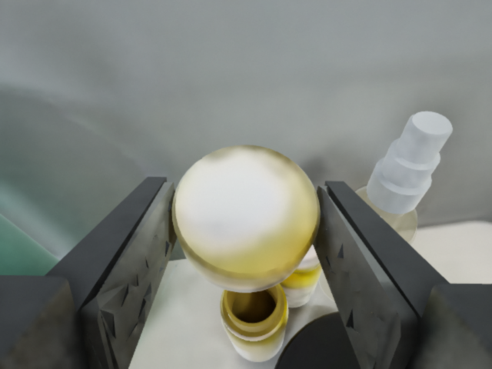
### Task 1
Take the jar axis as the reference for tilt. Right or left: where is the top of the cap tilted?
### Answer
right
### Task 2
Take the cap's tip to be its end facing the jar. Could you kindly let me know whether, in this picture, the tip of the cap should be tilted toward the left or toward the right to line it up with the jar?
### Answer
The tip should be tilted toward the right.
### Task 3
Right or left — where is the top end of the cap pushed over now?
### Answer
It is pushed over to the right.
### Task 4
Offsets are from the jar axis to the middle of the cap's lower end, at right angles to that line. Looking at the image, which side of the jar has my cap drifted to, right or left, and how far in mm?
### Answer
Right, 0.7 mm
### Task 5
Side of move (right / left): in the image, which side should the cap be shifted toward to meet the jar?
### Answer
Left
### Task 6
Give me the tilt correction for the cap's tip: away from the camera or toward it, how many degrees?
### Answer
Toward the camera, 9°
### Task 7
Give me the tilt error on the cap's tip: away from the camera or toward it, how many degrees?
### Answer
Away from the camera, 9°
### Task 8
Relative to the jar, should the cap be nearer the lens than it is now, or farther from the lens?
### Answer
Farther
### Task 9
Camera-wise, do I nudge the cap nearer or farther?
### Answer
farther
